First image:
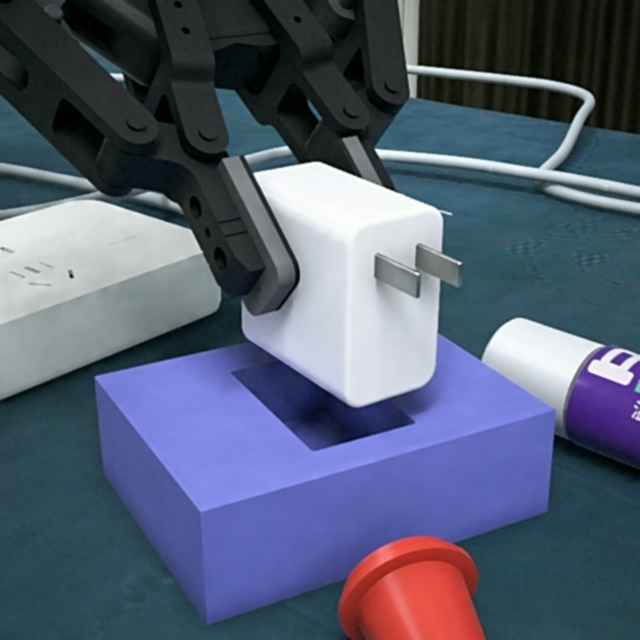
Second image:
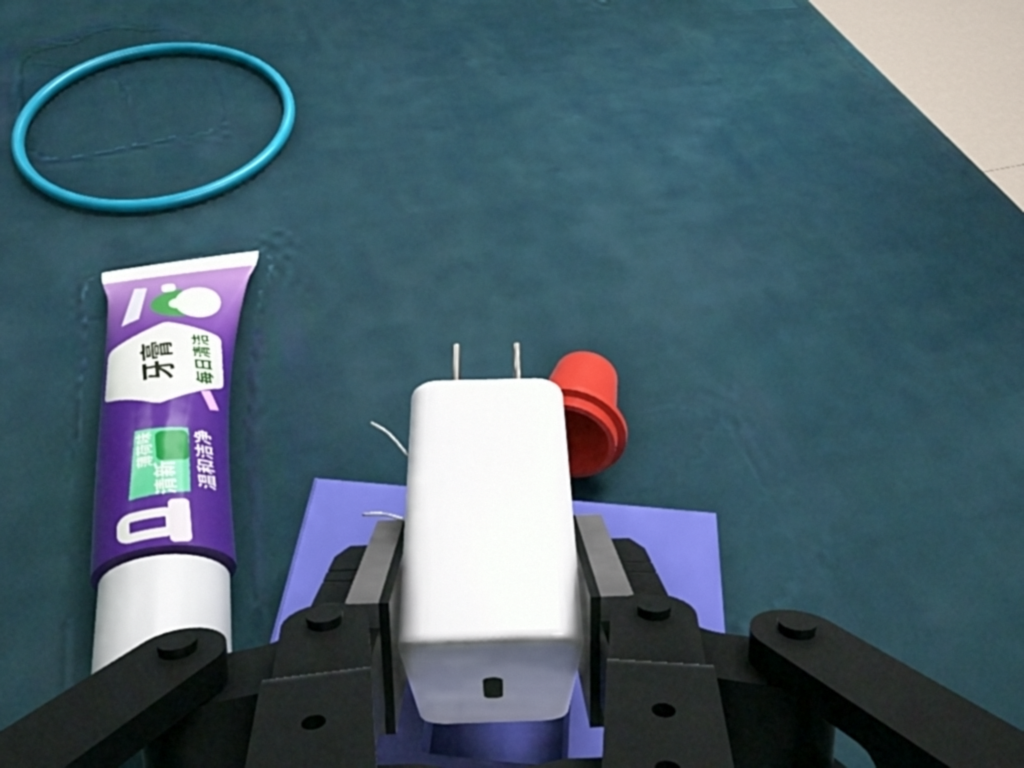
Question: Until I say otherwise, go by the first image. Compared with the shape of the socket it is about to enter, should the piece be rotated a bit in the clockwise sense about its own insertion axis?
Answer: Yes
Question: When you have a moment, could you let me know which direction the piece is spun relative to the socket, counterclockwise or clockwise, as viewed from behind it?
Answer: Counterclockwise
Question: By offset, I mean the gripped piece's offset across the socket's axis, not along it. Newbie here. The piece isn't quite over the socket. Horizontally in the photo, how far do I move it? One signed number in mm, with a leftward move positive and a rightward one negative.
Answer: +4.6 mm
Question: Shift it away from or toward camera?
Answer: Away
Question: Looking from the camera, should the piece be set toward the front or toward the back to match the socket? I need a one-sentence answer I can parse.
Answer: It should be set toward the back.
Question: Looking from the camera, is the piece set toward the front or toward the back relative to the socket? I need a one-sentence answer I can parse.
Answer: It is set toward the front.
